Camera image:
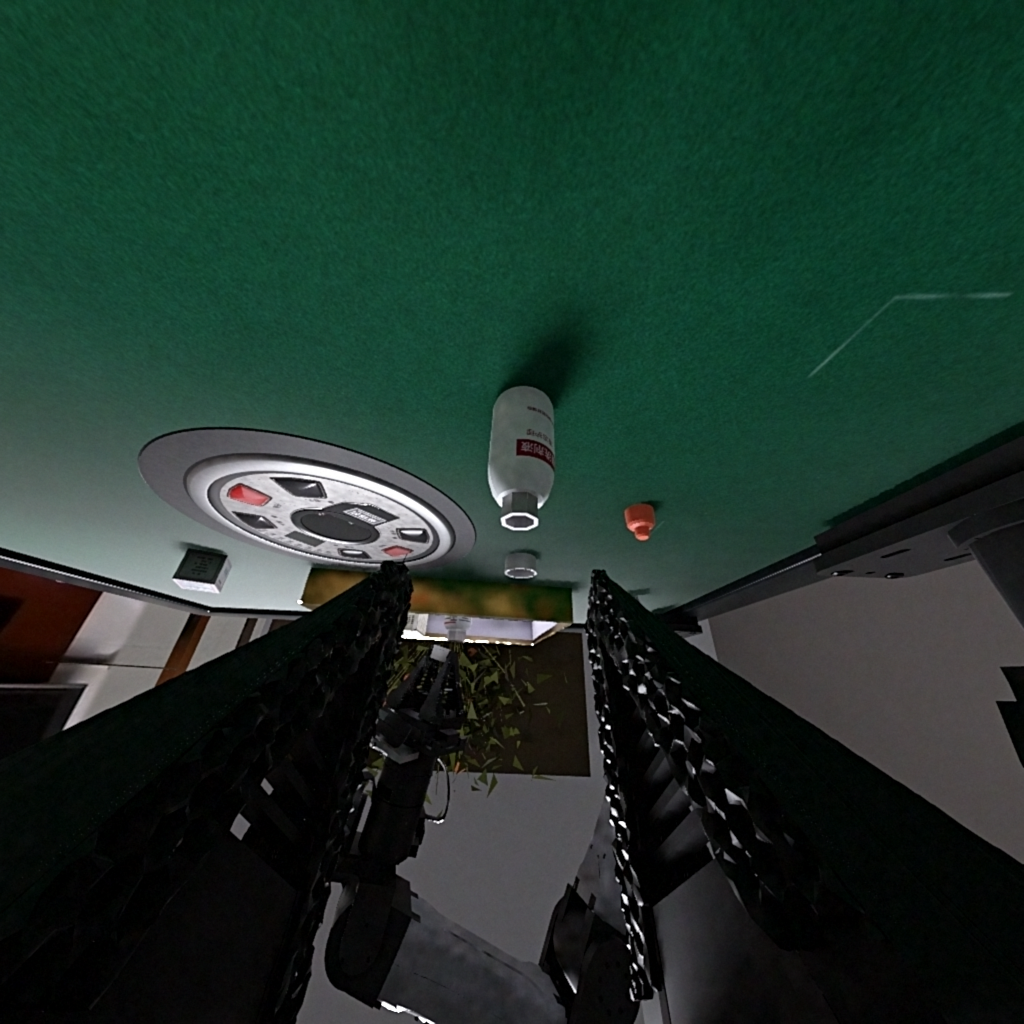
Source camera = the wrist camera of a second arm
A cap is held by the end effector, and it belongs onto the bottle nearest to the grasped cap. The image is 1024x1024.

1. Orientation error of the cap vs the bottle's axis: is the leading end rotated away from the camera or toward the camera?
Toward
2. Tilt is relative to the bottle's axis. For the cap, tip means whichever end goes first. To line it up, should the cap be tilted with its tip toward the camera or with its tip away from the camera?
Tilt it 4° with its tip away from the camera.
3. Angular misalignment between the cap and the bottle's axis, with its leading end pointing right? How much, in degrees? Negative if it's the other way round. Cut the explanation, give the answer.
+14
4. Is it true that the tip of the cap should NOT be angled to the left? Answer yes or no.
no
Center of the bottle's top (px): [455, 641]
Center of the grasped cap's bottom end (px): [445, 648]
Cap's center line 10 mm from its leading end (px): [442, 656]
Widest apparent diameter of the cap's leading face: 23 px
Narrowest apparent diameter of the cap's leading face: 0 px
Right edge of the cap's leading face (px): [456, 652]
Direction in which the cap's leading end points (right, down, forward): [0.29, -0.86, 0.43]
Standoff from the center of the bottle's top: 8.7 mm
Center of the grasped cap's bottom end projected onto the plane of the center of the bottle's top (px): [446, 641]
